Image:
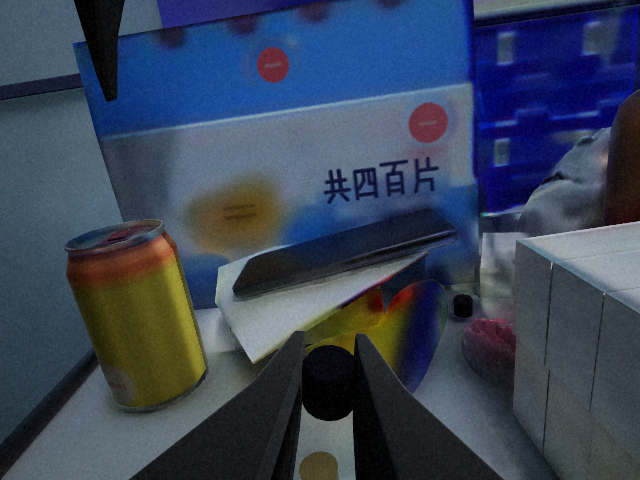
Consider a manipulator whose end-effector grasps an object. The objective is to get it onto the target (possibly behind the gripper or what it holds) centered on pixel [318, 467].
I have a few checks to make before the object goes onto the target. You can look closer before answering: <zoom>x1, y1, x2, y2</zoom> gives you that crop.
<zoom>230, 260, 450, 480</zoom>
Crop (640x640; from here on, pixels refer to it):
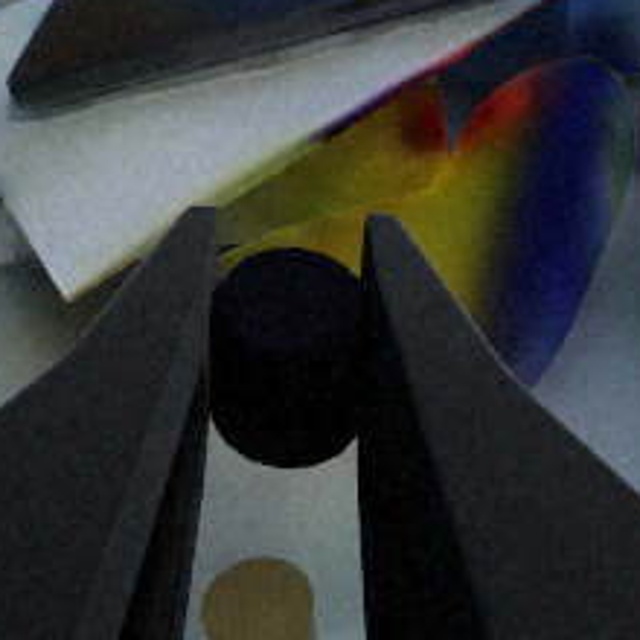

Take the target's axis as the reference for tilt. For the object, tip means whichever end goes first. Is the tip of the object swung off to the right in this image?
No.

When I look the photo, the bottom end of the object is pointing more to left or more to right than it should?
left

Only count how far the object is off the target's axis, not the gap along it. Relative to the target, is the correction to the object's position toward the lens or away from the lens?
Toward the lens

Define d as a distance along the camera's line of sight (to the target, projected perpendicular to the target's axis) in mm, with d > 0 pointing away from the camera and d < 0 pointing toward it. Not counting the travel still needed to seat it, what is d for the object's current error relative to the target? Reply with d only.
2.3

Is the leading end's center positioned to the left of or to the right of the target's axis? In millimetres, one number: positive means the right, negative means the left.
6.2

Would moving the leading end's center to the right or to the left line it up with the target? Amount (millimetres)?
6.2 mm left

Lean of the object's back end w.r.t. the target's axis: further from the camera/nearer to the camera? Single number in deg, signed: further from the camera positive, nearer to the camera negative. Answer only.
-9

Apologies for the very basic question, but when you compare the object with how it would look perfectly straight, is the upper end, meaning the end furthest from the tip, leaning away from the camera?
No
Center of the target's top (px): (257, 604)
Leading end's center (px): (287, 405)
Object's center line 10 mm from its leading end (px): (290, 329)
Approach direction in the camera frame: [0.14, 0.94, 0.32]
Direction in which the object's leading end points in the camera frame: [-0.02, 0.89, 0.45]
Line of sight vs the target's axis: 42 degrees

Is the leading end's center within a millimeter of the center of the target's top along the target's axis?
No
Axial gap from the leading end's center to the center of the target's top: 21.1 mm
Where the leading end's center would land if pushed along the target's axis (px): (314, 572)
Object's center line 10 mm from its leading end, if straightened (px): (272, 319)
